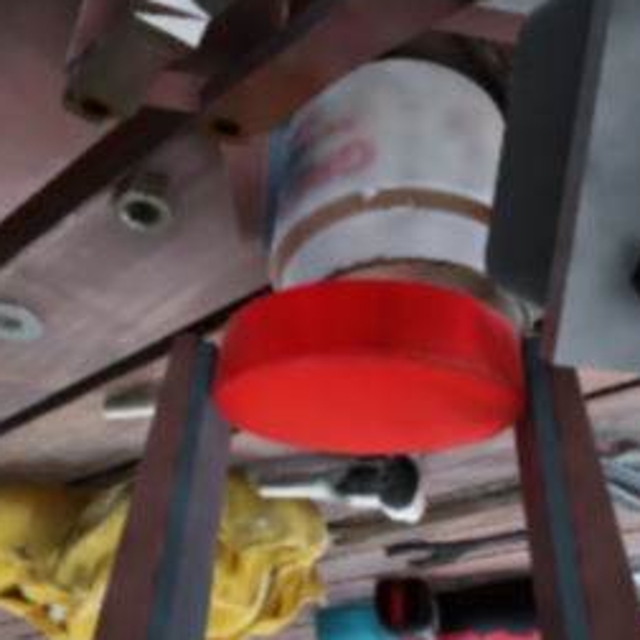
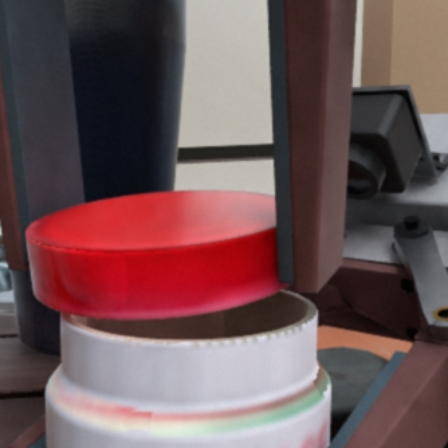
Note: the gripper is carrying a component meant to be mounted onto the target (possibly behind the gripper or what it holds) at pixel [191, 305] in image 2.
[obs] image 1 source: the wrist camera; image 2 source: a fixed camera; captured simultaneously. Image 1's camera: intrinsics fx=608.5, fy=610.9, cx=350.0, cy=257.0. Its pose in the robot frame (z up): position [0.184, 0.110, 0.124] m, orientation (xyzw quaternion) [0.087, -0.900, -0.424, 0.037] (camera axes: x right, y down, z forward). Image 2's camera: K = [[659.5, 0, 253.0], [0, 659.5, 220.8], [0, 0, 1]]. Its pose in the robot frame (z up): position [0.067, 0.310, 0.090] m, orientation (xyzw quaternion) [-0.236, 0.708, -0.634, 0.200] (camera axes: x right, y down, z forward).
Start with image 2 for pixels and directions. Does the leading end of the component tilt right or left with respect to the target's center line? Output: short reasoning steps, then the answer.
Leading end at (171, 271)
10 mm back along its center line: (167, 225)
If it were straight, that would be at (171, 224)
The difference has a component of 3.9 px left
At about 4.81 px/mm, that's 3.9 / 4.81 = 0.8 mm
Its back end leans asin(0.8 / 10) = 5° that way, so its leading end points right
Answer: right

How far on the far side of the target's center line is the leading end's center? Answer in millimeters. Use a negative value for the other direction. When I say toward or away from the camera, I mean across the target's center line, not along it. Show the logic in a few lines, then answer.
Image 2: leading end at (171, 271), target at (191, 305)
Image 1: leading end at (368, 351), target at (404, 338)
Let g be the gap along the axis, d the offset away from image 2's camera, and s the offset to the right in image 2
s ≈ -4.2 mm
In image 2 it looks 7.1 mm out along the axis: 0.97 g + 0.24 d = 7.1
In image 1 it looks 2.1 mm out along the axis: 0.85 g - 0.48 d - 0.23 s = 2.1
Solving: g = 5.5 mm, d = 7.4 mm
Answer: +7.4

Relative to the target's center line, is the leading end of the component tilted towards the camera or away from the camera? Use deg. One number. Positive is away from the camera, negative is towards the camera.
+6
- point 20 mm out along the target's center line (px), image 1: (410, 432)
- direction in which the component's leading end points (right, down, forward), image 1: [0.02, -0.85, 0.53]
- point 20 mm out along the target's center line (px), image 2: (191, 206)
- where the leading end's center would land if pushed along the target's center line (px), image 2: (171, 296)
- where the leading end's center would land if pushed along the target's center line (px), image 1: (368, 326)

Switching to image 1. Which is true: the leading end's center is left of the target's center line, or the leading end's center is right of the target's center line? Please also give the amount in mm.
7.1 mm left
